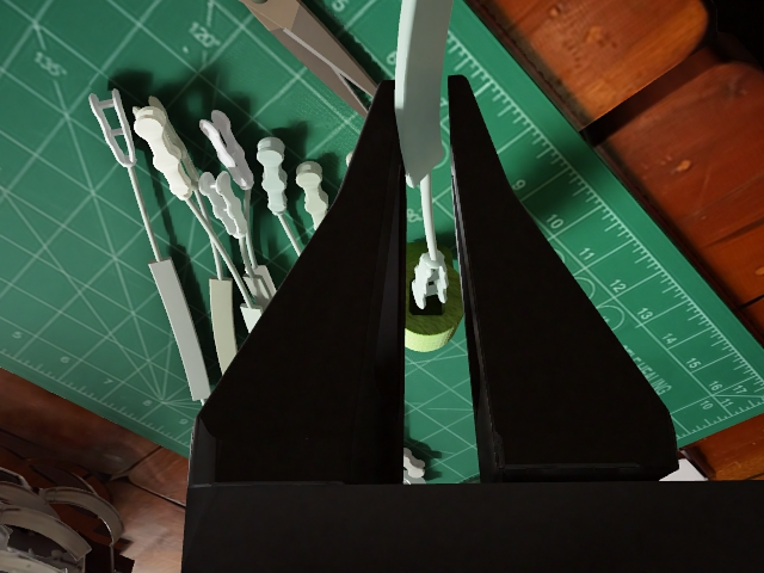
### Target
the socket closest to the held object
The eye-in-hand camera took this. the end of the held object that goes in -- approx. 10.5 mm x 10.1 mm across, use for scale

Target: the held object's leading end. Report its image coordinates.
(428, 295)
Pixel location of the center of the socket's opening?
(427, 296)
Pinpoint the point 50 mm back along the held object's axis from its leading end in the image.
(445, 229)
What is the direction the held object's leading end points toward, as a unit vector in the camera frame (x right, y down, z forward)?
[-0.03, 0.37, 0.93]
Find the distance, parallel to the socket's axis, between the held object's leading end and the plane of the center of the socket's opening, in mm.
Hard to tell when looking along the axis: probably 0 to 19 mm. A side view would help.
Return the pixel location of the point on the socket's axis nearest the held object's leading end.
(428, 289)
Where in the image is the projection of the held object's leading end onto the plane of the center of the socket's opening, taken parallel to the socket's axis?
(427, 302)
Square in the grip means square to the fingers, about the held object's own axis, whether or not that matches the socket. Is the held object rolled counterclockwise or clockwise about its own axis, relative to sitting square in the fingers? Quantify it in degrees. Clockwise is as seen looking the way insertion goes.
counterclockwise, 15.8°
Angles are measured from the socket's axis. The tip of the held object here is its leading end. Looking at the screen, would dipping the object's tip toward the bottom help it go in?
No
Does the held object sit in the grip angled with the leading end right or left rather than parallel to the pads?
left
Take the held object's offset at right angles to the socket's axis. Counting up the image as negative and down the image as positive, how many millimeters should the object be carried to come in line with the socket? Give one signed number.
-2.0 mm
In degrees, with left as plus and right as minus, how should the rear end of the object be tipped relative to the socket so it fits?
+2.8°
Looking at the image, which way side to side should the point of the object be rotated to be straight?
Right
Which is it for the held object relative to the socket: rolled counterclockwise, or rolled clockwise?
counterclockwise
